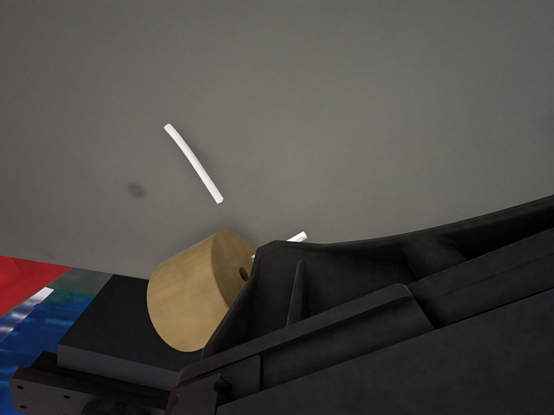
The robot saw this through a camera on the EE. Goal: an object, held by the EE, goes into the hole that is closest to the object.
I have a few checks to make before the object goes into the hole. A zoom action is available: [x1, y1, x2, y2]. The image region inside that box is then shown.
[170, 200, 270, 300]
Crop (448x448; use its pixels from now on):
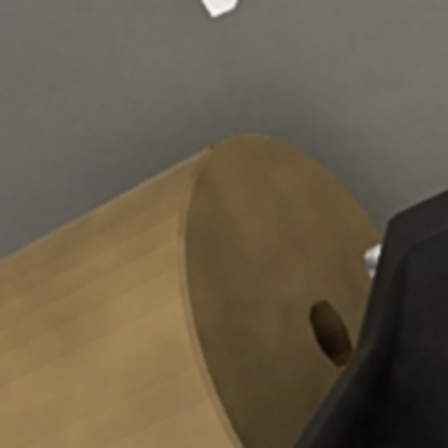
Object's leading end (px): (371, 266)
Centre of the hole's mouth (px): (331, 333)
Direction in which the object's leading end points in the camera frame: [-0.87, 0.44, 0.23]
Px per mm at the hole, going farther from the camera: 4.1
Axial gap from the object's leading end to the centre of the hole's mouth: 7.5 mm
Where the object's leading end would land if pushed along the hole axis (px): (320, 290)
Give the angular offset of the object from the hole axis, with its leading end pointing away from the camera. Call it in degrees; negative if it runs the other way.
-3
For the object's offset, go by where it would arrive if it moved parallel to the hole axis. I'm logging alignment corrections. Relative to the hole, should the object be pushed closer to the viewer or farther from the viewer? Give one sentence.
It should be pushed closer to the viewer.
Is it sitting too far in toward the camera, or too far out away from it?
Too far out away from it
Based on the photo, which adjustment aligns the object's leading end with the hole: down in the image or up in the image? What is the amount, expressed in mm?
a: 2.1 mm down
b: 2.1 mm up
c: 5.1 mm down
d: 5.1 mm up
c
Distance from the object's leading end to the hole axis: 5.4 mm
